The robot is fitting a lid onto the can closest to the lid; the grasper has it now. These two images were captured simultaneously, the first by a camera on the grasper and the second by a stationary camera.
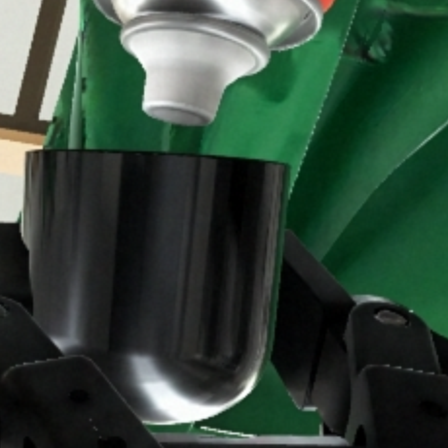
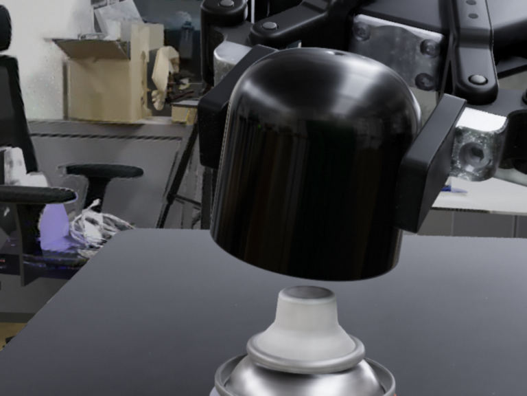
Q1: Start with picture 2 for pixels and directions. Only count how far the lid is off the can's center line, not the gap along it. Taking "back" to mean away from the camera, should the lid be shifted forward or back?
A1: forward
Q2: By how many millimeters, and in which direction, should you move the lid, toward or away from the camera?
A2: 10 mm toward the camera
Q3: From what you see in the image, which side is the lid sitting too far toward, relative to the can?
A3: The left
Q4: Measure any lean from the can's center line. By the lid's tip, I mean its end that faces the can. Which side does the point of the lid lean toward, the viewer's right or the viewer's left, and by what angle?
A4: The viewer's left, 7°
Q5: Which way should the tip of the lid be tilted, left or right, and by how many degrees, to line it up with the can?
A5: Right, 7 degrees
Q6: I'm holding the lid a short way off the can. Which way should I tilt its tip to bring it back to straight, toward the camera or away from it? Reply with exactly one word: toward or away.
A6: toward
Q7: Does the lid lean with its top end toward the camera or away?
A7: toward
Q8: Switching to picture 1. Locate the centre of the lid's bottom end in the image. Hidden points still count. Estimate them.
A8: (153, 159)
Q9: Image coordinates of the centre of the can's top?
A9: (176, 117)
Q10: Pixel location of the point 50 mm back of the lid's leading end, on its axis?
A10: (136, 396)
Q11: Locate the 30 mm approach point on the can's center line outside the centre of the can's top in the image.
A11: (146, 249)
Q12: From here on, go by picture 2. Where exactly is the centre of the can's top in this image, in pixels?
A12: (307, 291)
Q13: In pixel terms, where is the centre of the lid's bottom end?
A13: (304, 241)
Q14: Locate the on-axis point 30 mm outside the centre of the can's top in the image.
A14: (310, 182)
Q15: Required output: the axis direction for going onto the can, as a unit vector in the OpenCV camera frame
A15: [-0.02, 0.99, 0.16]
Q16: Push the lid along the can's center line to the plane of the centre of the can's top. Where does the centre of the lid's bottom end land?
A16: (302, 282)
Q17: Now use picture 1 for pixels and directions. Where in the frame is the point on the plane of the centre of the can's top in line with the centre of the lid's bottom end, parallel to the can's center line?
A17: (166, 103)
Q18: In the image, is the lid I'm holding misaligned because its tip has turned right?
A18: No
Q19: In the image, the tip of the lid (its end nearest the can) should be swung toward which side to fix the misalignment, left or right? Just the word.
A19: right
